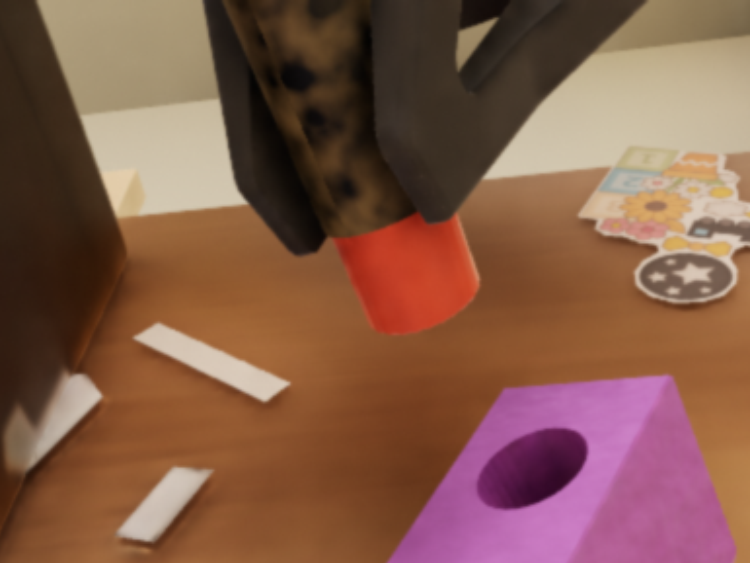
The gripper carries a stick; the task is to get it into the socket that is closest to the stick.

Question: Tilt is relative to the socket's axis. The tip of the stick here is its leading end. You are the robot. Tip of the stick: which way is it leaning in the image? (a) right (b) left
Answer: b
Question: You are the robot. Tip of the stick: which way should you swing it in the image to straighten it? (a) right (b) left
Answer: a
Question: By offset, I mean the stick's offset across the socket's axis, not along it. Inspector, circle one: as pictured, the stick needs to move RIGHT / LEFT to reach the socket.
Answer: Right
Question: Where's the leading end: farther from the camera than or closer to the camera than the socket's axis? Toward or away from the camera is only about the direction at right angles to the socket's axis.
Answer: farther
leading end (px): [425, 306]
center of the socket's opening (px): [530, 467]
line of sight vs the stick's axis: 68 deg
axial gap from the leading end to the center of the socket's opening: 30 mm
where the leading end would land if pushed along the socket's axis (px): [509, 461]
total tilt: 7 deg
